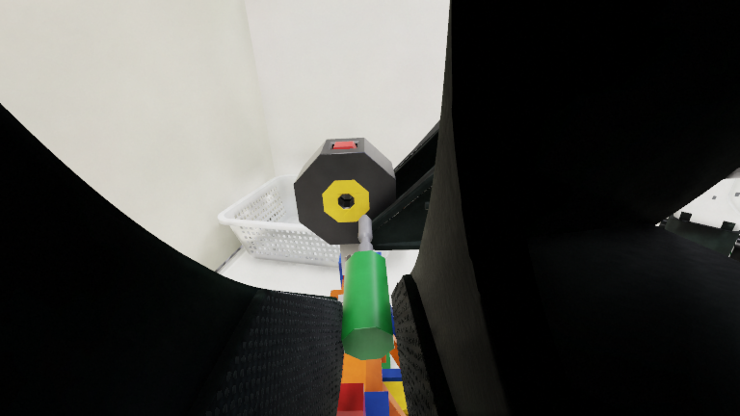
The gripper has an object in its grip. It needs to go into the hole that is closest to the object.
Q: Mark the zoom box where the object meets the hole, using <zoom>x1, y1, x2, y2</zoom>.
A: <zoom>300, 190, 400, 290</zoom>
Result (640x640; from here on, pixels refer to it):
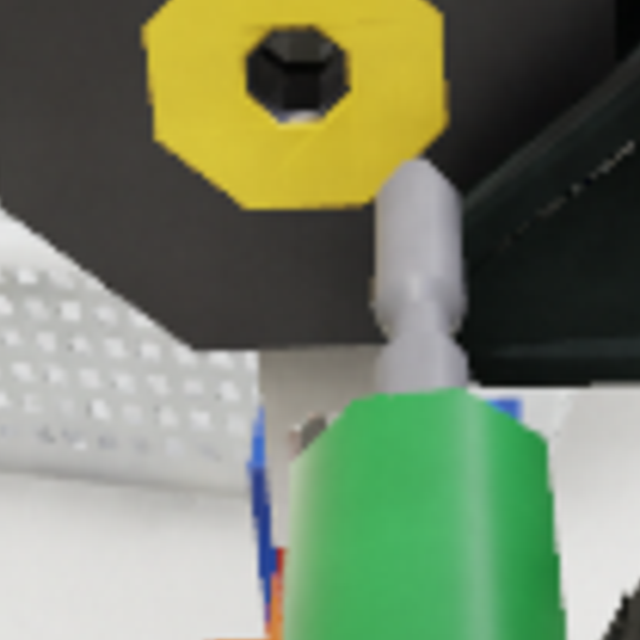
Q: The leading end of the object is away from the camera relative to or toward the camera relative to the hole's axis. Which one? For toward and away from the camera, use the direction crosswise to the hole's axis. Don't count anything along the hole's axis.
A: Away
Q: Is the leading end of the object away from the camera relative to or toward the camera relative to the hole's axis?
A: Away
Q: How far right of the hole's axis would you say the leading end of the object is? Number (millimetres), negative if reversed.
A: 9
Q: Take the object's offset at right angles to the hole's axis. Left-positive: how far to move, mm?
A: 9 mm
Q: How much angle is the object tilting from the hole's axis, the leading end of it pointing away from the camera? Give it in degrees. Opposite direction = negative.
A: -7
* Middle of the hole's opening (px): (297, 76)
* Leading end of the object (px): (416, 173)
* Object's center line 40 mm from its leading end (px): (426, 567)
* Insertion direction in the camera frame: [-0.02, -0.43, 0.90]
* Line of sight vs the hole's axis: 25 degrees
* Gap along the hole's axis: 8 mm
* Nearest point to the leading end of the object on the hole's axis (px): (292, 120)
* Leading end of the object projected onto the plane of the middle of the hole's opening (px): (415, 127)
